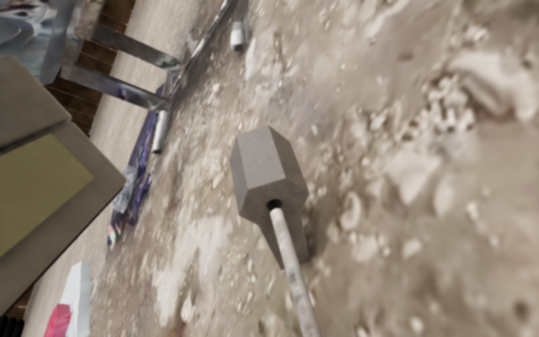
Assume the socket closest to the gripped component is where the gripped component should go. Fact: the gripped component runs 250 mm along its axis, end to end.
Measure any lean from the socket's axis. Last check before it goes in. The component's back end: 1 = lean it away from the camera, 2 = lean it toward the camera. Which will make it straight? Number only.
1
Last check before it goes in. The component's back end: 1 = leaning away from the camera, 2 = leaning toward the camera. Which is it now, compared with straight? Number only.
2
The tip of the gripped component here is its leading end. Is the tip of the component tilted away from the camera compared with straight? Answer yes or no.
yes
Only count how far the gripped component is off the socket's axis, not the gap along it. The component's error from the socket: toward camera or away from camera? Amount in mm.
Toward camera, 1.7 mm.
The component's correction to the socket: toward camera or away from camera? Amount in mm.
Away from camera, 1.7 mm.
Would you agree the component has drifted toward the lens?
Yes
